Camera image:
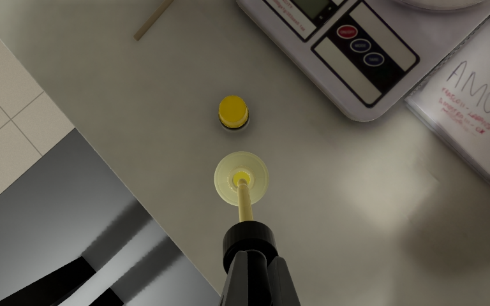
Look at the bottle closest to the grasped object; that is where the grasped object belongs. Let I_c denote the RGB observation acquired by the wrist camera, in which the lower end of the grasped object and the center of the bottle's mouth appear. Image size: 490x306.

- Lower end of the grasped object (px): (242, 181)
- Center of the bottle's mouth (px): (241, 180)
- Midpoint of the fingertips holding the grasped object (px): (257, 259)
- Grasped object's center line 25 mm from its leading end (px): (244, 202)
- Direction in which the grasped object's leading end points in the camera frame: [-0.06, -0.36, 0.93]
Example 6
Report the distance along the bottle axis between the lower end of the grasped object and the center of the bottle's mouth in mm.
Hard to tell from nearly end-on: probably 10 to 34 mm. A look from the side would settle it.
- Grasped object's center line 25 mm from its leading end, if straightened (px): (241, 183)
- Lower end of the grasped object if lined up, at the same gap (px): (241, 181)
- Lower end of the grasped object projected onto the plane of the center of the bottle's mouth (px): (242, 180)
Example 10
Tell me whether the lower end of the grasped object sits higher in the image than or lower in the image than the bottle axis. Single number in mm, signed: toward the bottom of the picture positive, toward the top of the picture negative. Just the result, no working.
0.2
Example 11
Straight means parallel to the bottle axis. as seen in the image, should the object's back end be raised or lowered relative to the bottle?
it should be raised.
